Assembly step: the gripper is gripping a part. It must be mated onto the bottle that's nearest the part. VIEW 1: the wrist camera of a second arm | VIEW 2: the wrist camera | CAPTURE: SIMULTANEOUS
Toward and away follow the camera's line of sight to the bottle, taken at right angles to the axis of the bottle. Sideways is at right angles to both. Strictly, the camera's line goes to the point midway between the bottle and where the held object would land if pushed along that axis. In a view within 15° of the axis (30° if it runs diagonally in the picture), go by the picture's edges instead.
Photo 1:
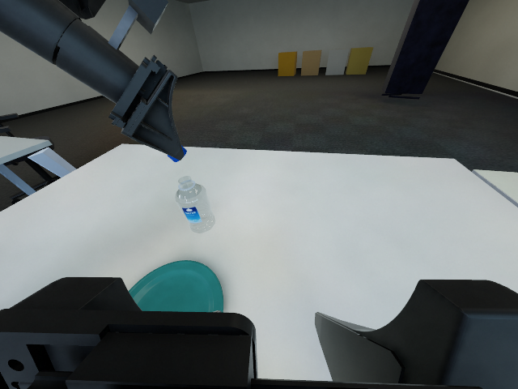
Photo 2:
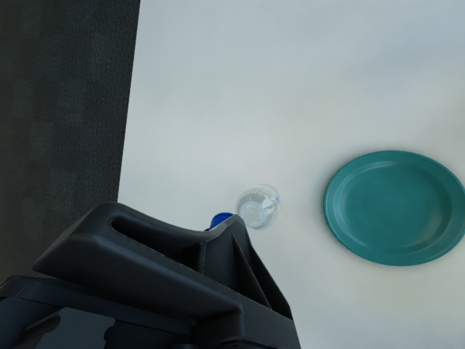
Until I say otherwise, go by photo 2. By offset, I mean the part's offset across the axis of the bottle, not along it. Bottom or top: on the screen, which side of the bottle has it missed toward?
top
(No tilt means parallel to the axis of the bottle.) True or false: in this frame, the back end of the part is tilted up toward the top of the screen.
False
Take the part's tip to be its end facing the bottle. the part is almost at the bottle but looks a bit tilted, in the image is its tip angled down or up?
its tip is angled up.
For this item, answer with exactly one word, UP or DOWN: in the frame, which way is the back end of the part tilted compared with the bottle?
DOWN
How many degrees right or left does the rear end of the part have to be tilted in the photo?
10° left.
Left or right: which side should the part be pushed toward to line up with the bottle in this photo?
right
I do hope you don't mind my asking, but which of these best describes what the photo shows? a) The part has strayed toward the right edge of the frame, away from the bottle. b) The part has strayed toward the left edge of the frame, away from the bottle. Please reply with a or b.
b
